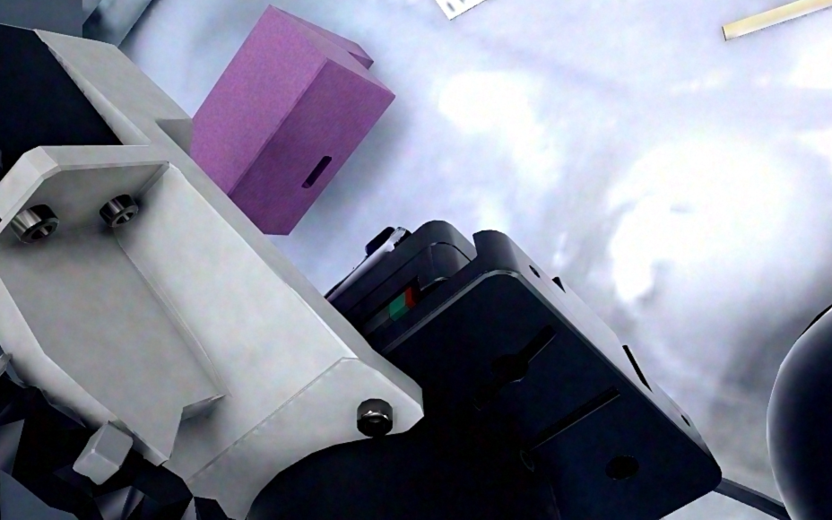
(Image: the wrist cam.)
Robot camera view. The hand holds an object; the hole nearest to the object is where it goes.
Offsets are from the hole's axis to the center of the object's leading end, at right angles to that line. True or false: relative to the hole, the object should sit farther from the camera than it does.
True

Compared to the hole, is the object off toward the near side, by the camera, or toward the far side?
Toward the near side, 2 mm.

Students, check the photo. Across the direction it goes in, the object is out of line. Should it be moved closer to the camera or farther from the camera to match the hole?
Farther

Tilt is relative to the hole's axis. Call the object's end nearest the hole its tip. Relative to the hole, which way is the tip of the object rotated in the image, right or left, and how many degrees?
Right, 9.1 degrees

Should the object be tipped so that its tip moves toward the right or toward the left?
Its tip should move toward the left.

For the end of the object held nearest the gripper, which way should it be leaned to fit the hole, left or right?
right
